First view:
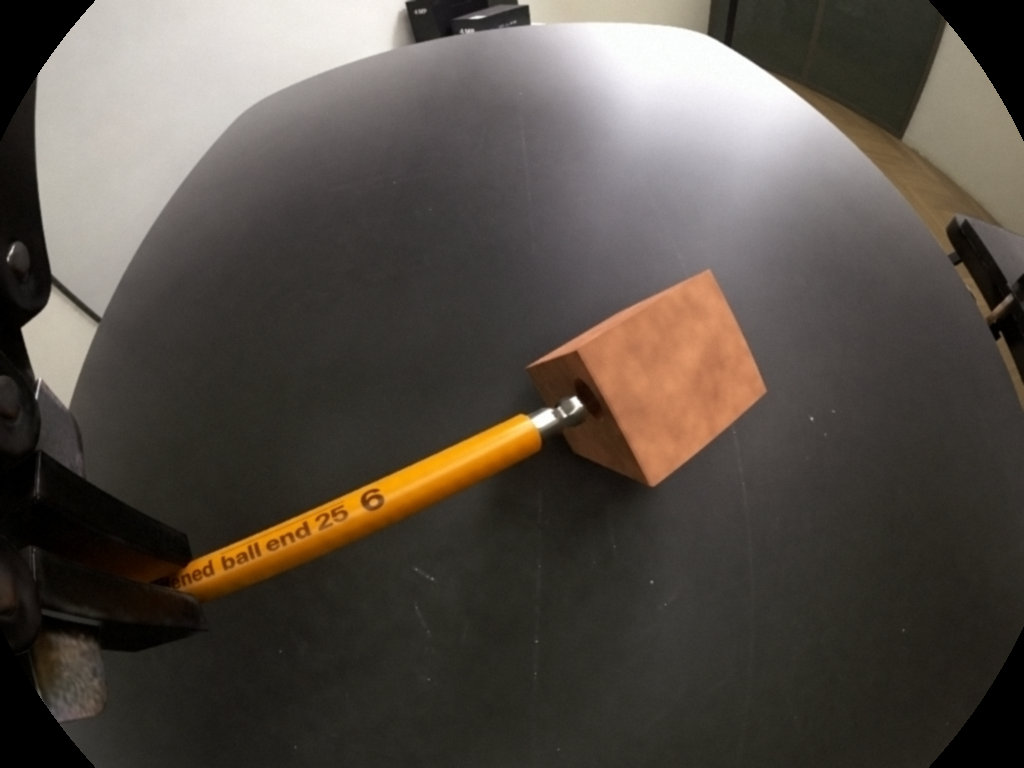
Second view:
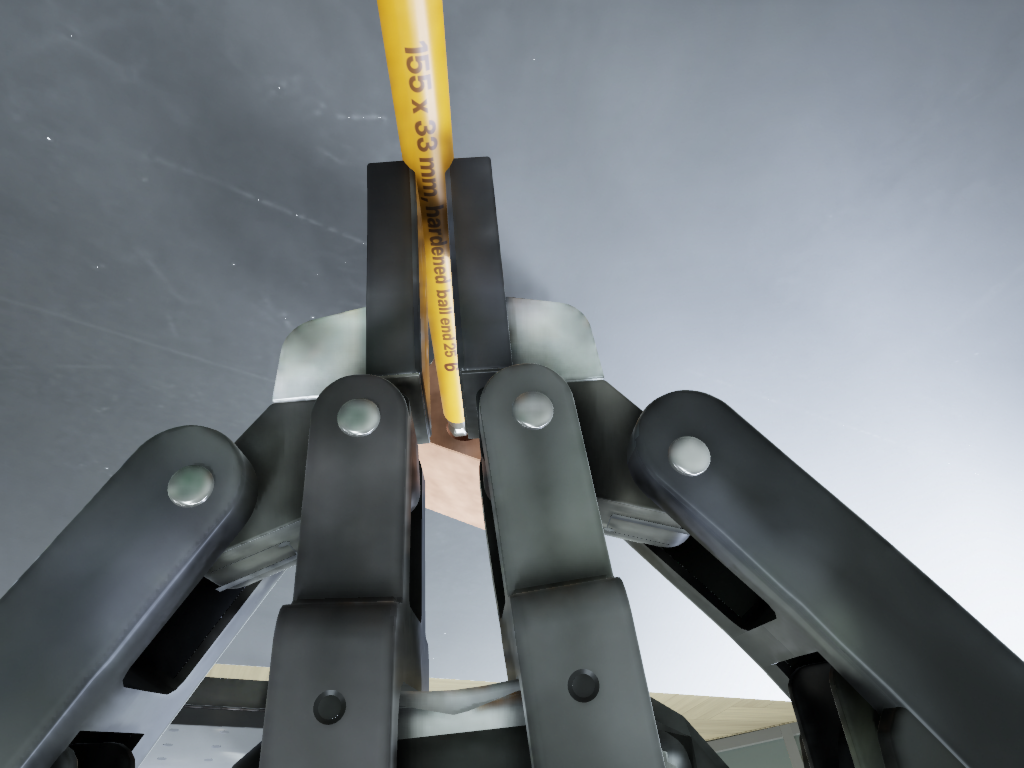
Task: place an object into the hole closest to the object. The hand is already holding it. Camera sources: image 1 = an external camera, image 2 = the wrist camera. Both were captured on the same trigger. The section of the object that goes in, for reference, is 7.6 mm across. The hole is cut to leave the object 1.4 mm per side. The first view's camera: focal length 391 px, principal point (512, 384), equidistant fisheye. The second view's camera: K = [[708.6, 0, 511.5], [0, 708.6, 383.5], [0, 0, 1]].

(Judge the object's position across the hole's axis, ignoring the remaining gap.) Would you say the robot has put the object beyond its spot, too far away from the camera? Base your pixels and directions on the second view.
No
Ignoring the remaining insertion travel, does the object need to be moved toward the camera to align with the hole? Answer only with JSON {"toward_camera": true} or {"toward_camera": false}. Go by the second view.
{"toward_camera": false}
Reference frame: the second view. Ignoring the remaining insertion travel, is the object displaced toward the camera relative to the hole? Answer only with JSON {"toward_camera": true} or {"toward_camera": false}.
{"toward_camera": true}
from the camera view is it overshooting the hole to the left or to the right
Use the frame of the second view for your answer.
to the left
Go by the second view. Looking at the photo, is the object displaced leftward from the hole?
Yes
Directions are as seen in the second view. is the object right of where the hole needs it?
no
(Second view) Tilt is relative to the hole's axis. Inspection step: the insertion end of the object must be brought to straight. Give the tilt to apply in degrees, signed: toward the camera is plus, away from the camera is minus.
15°
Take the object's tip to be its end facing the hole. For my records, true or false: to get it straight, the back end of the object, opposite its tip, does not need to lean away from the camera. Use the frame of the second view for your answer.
False
